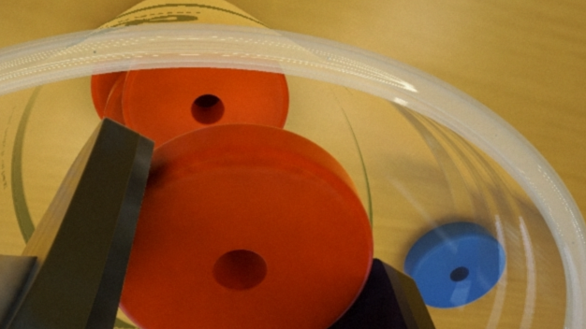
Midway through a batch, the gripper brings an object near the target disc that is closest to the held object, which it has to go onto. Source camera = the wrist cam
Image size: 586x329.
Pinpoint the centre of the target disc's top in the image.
(207, 110)
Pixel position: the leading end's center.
(237, 228)
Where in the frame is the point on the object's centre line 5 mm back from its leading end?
(238, 250)
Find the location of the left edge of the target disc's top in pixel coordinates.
(123, 121)
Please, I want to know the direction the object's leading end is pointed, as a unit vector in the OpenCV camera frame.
[-0.06, -0.47, 0.88]
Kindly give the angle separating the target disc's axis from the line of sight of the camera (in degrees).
26
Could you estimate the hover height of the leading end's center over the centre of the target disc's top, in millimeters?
42.0
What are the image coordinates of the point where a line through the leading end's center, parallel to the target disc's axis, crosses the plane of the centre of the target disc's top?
(218, 109)
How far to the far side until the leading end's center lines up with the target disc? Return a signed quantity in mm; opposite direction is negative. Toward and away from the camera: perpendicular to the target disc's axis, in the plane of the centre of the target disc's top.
-0.2
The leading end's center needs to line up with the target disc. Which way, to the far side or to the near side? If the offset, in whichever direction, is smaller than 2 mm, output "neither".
neither
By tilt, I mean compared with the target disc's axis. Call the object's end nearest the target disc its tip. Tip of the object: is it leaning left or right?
Right.
